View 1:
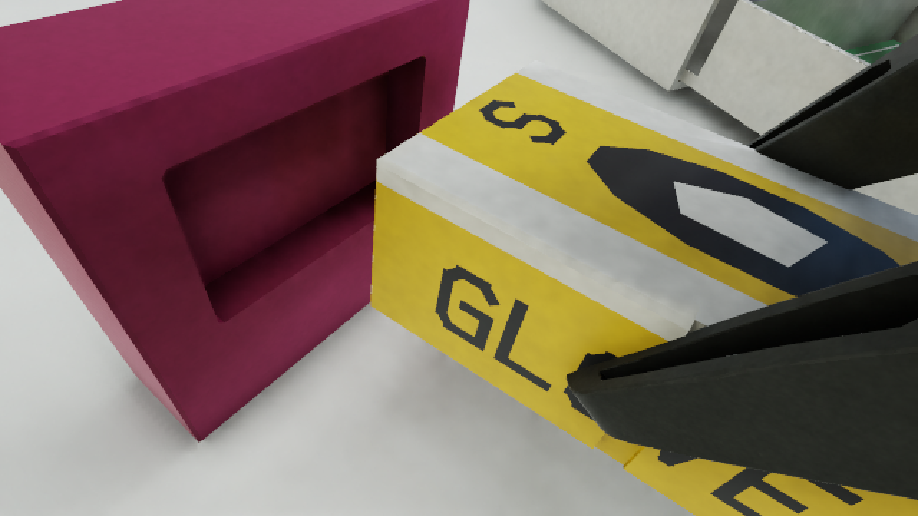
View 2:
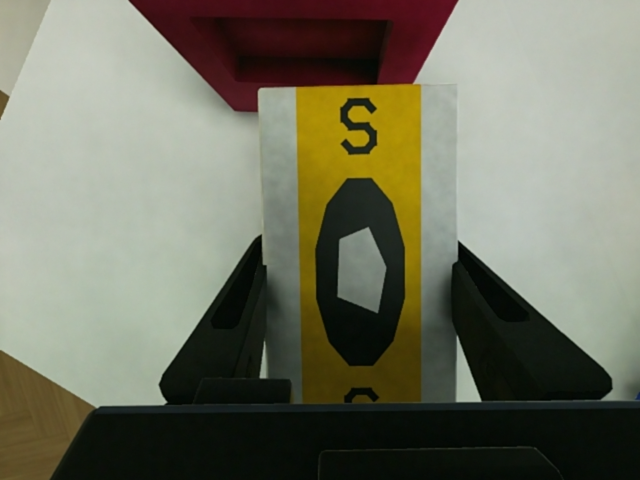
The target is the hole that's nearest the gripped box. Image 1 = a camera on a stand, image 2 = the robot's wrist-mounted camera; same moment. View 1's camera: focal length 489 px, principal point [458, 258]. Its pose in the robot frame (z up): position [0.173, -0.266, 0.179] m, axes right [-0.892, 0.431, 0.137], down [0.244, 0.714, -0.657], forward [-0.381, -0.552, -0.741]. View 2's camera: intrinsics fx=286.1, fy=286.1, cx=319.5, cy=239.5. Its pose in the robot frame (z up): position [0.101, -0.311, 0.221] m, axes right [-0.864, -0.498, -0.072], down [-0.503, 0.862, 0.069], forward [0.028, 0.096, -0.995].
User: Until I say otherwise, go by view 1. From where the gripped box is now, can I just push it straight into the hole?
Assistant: No. Tilt the gripped box's tail end 4° toward the bottom of the picture and 2° nearer to the camera, pivoting on its leading end. Roll it 3° anticlockwise, as seen from its tail end. Shift the gripped box 20.1 mm toward the bottom of the picture and 13.4 mm nearer to the camera. Then guide it straight in.
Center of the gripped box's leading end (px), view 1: [454, 175]
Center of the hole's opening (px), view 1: [326, 185]
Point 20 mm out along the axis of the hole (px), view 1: [384, 226]
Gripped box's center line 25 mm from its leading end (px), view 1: [539, 218]
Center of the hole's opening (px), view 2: [298, 57]
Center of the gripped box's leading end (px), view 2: [351, 110]
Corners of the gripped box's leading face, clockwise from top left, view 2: [257, 86], [460, 81], [417, 126], [277, 129]
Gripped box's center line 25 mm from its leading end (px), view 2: [352, 171]
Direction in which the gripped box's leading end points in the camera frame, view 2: [-0.02, -1.00, -0.05]
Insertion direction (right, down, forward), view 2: [0.06, -1.00, -0.07]
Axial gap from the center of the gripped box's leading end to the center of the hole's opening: 22.2 mm
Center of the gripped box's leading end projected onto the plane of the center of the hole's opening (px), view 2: [355, 53]
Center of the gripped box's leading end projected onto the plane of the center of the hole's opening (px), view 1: [391, 137]
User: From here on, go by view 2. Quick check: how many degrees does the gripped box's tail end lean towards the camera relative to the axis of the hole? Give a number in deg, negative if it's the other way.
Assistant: 1
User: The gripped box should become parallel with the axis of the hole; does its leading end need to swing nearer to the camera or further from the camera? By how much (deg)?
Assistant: Nearer, 1°
